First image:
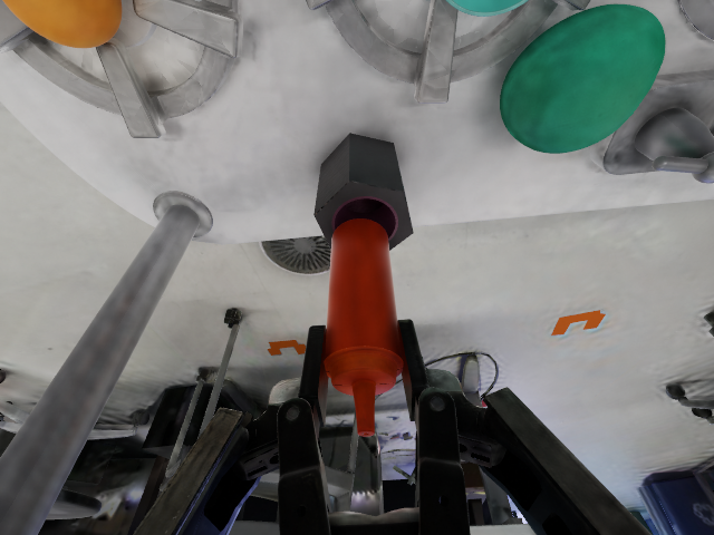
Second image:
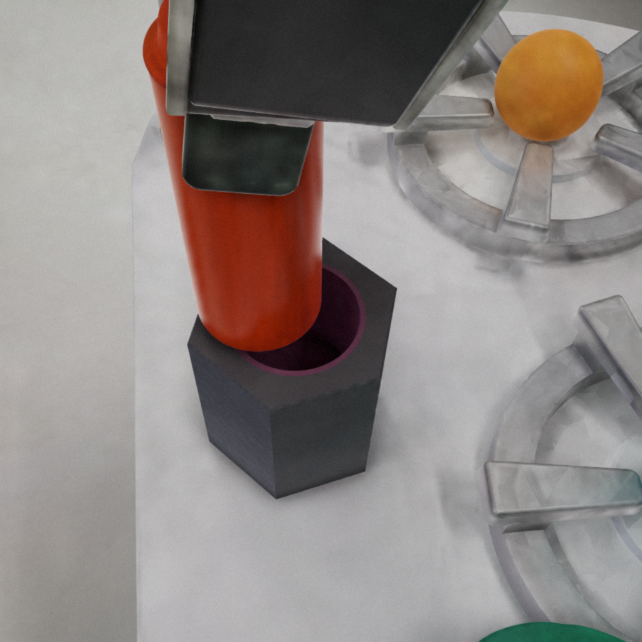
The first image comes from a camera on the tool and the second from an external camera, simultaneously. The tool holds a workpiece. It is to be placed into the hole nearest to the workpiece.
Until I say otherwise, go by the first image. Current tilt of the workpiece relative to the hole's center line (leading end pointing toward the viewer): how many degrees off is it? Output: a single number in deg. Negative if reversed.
0.5

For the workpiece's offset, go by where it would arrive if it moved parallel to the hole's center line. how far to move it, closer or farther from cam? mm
closer, 9.8 mm

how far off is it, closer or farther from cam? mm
farther, 9.8 mm
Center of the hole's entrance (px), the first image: [365, 224]
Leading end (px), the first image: [359, 240]
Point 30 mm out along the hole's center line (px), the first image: [366, 259]
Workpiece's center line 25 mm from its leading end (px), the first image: [360, 269]
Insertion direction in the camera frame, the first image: [-0.01, -0.71, 0.71]
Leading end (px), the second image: [259, 300]
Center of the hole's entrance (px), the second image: [295, 314]
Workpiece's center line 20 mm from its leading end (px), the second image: [255, 255]
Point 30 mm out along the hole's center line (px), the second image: [294, 246]
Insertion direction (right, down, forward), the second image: [-0.02, 0.56, 0.83]
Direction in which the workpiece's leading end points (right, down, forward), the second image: [-0.01, 0.56, 0.83]
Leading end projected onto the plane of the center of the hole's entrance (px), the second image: [259, 305]
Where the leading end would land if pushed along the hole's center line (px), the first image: [359, 237]

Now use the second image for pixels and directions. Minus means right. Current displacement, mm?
9.8 mm
